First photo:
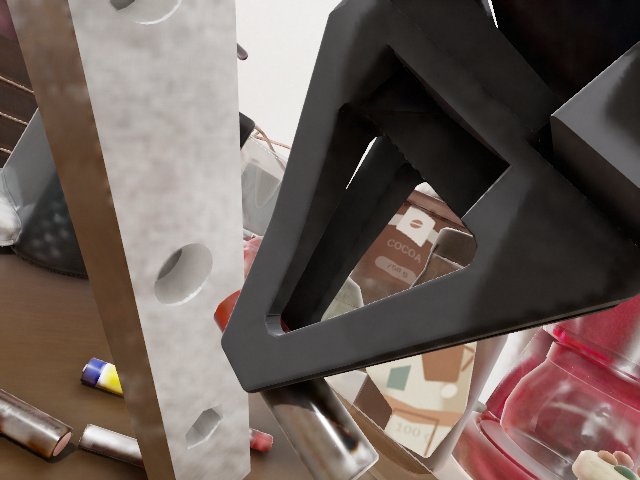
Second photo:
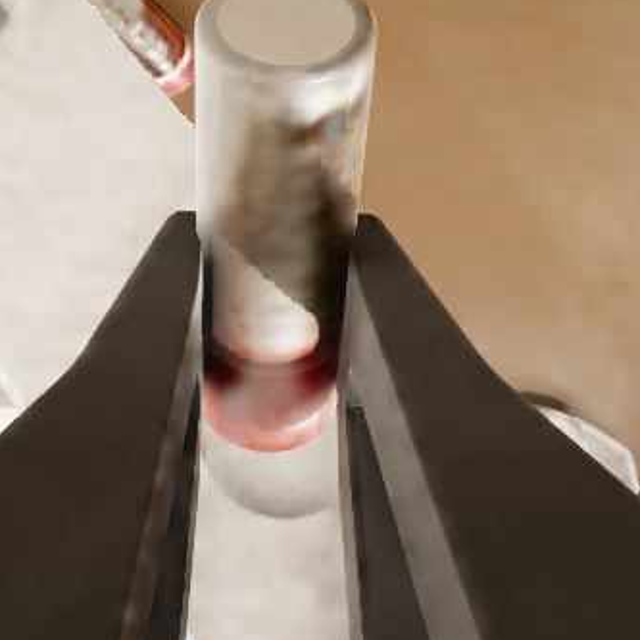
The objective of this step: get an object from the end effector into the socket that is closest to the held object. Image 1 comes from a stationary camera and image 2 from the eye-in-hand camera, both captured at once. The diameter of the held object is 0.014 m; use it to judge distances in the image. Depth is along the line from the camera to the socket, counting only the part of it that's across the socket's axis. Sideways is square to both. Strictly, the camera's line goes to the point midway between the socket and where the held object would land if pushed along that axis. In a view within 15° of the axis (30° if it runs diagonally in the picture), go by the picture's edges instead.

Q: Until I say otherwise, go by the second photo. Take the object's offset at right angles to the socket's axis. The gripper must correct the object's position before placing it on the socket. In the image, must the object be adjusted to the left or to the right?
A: To the right

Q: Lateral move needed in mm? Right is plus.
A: 2.0 mm

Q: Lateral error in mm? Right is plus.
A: -2.0 mm

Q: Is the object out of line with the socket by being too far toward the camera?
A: Yes

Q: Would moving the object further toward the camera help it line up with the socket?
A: No

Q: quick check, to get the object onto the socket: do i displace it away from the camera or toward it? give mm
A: away from the camera, 1.6 mm

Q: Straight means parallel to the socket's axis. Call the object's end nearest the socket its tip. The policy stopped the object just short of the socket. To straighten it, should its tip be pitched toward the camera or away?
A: Its tip should be pitched away from the camera.

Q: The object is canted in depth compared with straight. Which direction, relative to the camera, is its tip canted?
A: Toward the camera

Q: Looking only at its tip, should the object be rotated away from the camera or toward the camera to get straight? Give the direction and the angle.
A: Away from the camera, 19.0°
